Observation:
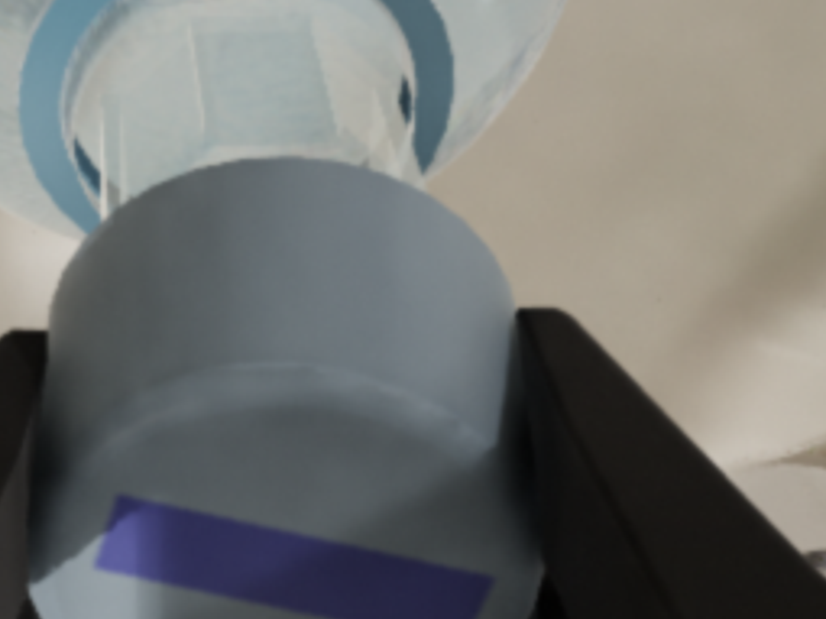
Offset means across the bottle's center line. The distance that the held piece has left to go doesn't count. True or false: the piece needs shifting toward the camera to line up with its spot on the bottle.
False

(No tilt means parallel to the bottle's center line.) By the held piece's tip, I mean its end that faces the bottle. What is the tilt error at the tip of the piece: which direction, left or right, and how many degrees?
Right, 7°

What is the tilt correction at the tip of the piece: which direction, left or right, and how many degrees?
Left, 7°

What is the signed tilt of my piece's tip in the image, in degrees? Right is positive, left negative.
7°
